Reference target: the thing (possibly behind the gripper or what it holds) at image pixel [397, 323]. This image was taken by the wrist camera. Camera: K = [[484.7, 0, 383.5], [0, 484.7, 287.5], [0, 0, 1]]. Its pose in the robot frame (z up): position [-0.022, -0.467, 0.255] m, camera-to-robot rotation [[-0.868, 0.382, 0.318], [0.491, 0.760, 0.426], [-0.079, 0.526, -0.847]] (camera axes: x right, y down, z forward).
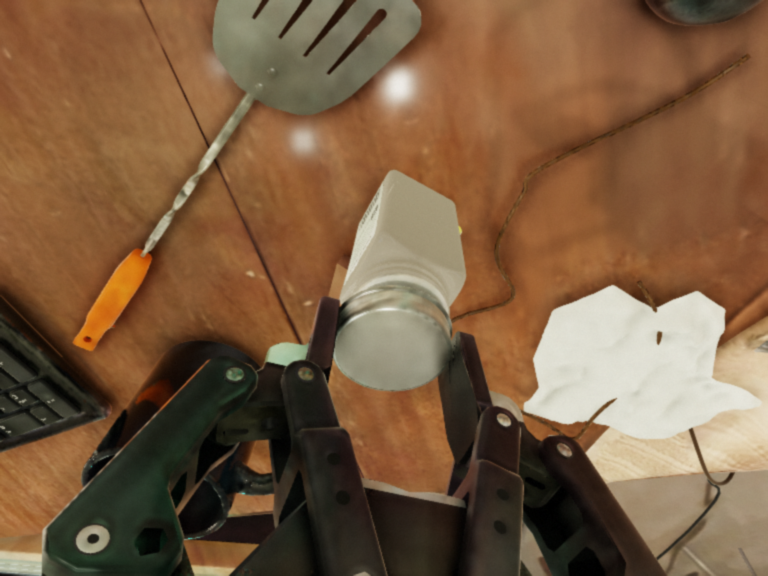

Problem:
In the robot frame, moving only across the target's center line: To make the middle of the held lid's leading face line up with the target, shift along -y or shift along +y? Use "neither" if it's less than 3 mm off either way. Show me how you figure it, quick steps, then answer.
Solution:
Move right ≈ 1.9 mm, along [-0.83, 0.55, 0.00]
Move to the far side ≈ 0.4 mm, along [0.55, 0.83, 0.00]
y: 1.9 × 0.55 + 0.4 × 0.83 = 1.4 mm
=> neither

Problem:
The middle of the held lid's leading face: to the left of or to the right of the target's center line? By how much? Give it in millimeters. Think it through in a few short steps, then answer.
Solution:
Leading end at (391, 331), target at (397, 323)
Gap along the axis ≈ 5.9 mm
Pushed straight on, it lands at (392, 322)
Its miss has a component of 5.1 px left
Scale that way ≈ 2.61 px/mm
Offset = 5.1 / 2.61 = 2.0 mm
=> left, 2.0 mm

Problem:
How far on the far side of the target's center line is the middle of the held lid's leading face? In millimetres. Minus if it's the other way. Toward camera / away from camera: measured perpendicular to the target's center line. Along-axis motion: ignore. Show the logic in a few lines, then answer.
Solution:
Leading end at (391, 331), target at (397, 323)
Gap along the axis ≈ 5.9 mm
Pushed straight on, it lands at (392, 322)
Its miss has a component of 0.9 px to the near side
Scale that way ≈ 2.12 px/mm
Offset = 0.9 / 2.12 = 0.4 mm
=> -0.4

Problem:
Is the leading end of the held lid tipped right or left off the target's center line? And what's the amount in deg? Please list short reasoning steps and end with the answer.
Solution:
Leading end at (391, 331)
10 mm back along its center line: (391, 350)
If it were straight, that would be at (389, 348)
The difference has a component of 1.5 px right
At about 2.81 px/mm, that's 1.5 / 2.81 = 0.5 mm
Its tail end leans asin(0.5 / 10) = 3° that way, so its leading end points left
=> left, 3°

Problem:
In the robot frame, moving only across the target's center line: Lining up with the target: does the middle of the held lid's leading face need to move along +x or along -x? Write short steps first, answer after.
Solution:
Move right ≈ 1.9 mm, along [-0.83, 0.55, 0.00]
Move to the far side ≈ 0.4 mm, along [0.55, 0.83, 0.00]
x: 1.9 × -0.83 + 0.4 × 0.55 = -1.4 mm
=> -x

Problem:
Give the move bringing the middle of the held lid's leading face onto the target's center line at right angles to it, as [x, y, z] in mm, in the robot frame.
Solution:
[-1.4, 1.4, 0.0]

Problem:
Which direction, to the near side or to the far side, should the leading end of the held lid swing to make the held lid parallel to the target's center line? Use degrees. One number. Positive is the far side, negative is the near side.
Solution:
6

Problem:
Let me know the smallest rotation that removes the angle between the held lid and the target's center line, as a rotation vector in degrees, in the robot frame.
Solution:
[7, -1, 0]
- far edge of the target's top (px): (393, 362)
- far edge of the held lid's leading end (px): (387, 372)
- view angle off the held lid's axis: 43°
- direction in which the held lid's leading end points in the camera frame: [0.03, -0.62, 0.79]
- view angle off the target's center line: 36°
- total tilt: 7°
